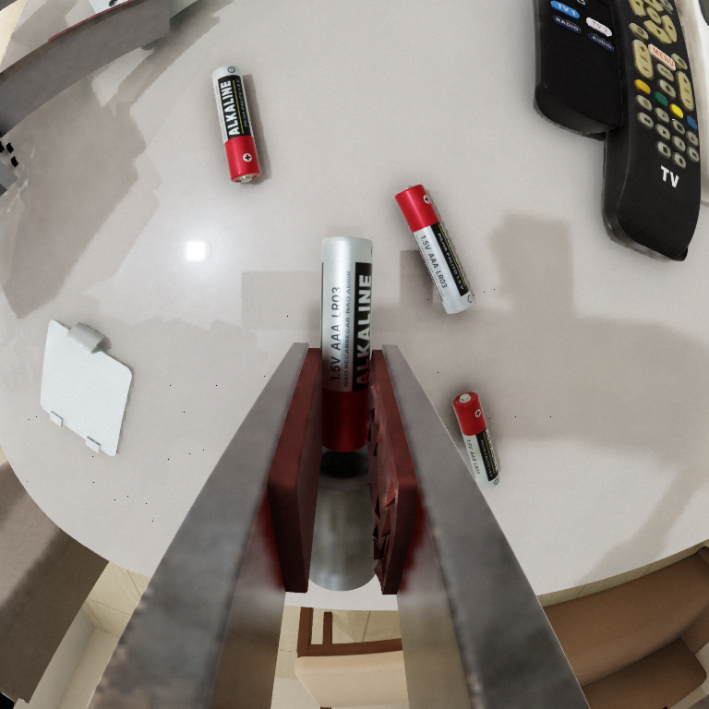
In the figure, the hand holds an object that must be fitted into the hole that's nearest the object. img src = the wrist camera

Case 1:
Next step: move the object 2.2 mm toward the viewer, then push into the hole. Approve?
Not yet. Swing the object's back end 5 degrees toward the viewer, pivoting on its leading end. Then make that move, and guide it straight in.
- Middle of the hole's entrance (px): [341, 463]
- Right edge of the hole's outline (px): [366, 463]
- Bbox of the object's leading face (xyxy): [320, 437, 366, 457]
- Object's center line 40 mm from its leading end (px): [347, 260]
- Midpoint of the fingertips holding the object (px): [344, 393]
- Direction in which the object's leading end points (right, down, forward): [-0.02, 0.98, 0.20]
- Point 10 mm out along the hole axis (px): [342, 423]
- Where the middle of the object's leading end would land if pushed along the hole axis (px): [343, 457]
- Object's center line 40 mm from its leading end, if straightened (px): [348, 259]
